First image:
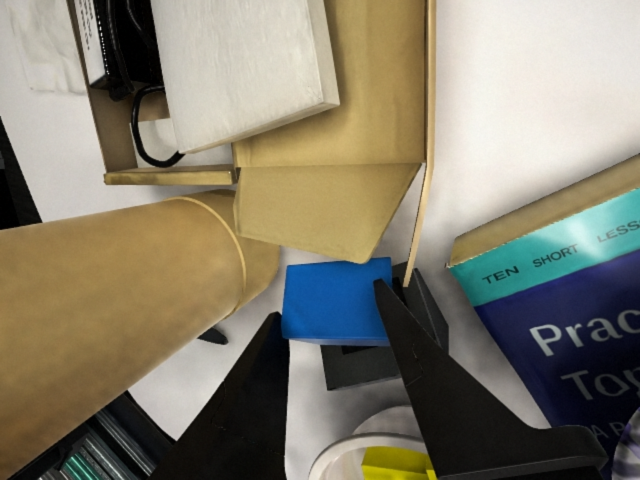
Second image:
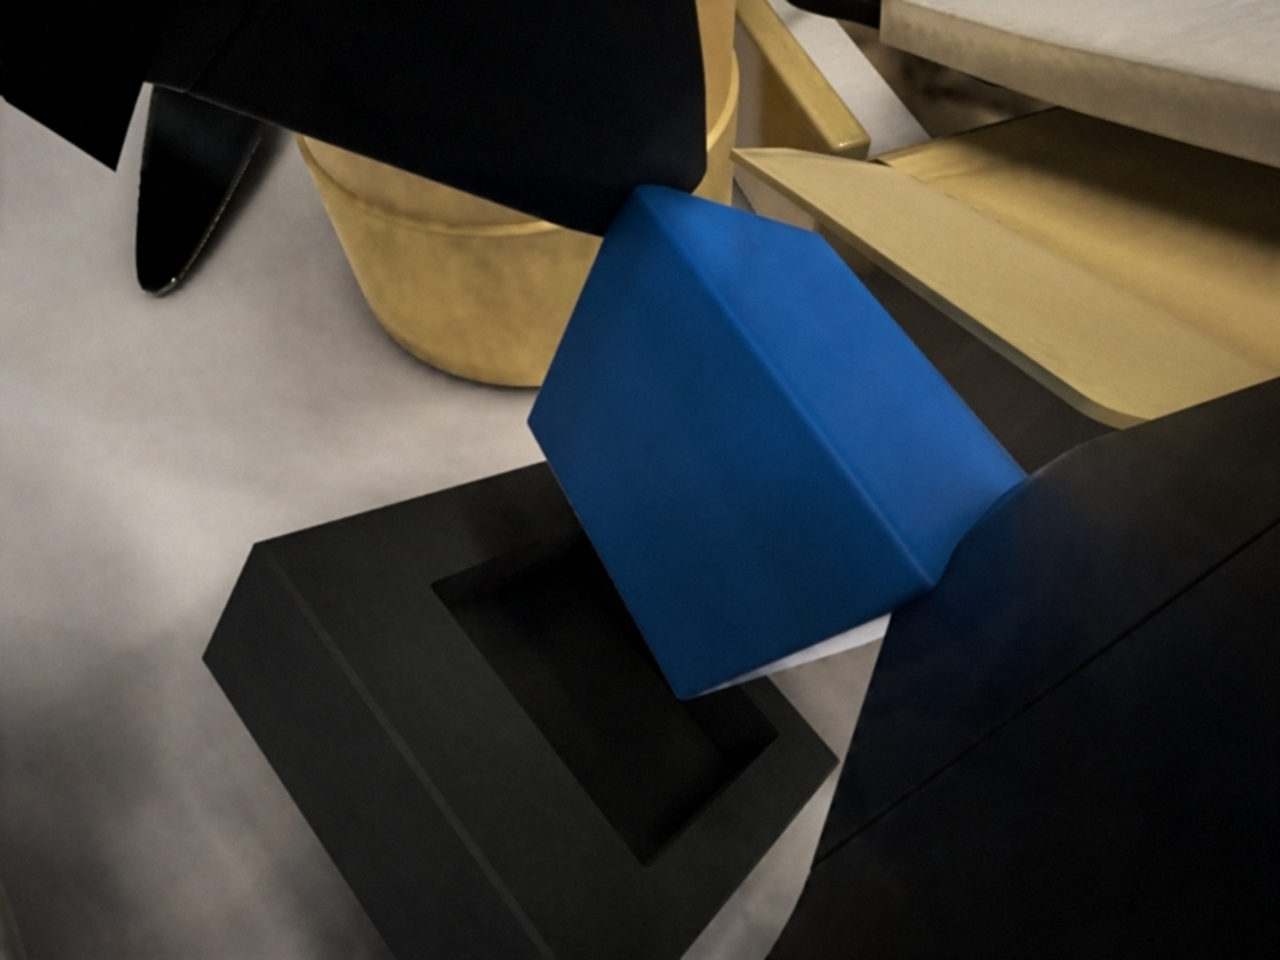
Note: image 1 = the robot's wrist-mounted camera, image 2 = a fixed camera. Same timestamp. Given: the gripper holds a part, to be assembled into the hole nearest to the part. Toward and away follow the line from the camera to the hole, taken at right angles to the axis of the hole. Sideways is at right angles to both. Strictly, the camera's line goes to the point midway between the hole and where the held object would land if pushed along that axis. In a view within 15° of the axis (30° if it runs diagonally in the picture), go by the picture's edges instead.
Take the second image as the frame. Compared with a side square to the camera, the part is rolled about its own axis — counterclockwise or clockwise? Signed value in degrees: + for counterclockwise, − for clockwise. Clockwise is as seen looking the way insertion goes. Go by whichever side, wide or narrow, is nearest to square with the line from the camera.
-25

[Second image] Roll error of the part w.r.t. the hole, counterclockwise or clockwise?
clockwise

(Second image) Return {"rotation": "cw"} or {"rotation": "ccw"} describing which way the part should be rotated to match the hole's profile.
{"rotation": "ccw"}

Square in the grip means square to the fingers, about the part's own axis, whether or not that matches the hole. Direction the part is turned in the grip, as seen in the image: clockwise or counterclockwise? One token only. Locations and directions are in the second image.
clockwise

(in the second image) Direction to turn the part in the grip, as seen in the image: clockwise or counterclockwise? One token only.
counterclockwise

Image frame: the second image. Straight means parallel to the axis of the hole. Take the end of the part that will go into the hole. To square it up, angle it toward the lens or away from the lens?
Toward the lens

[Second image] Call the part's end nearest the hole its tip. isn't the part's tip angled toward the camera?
no

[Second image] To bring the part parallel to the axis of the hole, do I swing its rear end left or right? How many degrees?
1 deg left

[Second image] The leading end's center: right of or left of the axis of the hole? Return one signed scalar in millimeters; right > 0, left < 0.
-3.1

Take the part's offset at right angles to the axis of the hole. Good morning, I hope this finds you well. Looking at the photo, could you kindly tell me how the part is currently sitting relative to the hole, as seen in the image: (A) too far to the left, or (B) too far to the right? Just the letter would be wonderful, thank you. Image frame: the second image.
A
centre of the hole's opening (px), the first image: (370, 315)
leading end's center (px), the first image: (353, 310)
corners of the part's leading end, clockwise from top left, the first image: (321, 280), (388, 276), (391, 346), (318, 344)
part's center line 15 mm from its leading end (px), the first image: (344, 304)
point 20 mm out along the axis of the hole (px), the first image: (360, 307)
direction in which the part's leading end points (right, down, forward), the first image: [0.38, 0.39, 0.84]
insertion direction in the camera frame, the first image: [0.41, 0.40, 0.82]
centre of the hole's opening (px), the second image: (616, 664)
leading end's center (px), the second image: (698, 538)
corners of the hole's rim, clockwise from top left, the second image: (427, 583), (596, 517), (780, 734), (645, 870)
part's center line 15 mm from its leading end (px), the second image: (777, 454)
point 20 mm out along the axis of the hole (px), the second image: (701, 573)
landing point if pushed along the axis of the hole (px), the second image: (595, 653)
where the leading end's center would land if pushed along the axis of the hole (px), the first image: (367, 319)
